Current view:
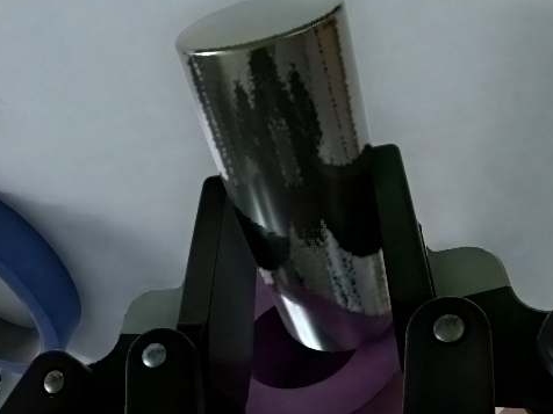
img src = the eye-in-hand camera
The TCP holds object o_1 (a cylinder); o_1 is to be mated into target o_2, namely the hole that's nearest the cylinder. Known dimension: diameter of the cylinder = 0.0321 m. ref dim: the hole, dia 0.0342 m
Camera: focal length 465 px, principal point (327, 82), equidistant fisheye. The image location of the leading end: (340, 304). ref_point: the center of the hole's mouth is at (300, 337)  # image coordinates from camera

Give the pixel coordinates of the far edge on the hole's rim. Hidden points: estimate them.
(284, 300)
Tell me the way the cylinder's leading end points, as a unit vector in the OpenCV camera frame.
[0.20, 0.89, 0.41]
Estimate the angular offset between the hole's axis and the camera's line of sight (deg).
44 deg
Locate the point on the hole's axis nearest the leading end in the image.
(296, 331)
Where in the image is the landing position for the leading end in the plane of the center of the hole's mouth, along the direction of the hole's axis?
(343, 311)
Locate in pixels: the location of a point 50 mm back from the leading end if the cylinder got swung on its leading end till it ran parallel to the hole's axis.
(277, 150)
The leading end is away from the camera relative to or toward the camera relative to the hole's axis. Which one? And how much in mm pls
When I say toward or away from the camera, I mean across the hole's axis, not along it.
away, 2.7 mm
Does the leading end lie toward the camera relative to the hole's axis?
no
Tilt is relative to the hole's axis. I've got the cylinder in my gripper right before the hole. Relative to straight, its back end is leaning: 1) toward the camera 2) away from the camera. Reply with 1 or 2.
1
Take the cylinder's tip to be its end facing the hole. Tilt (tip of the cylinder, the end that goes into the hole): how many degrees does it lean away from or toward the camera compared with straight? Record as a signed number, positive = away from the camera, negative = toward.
7°
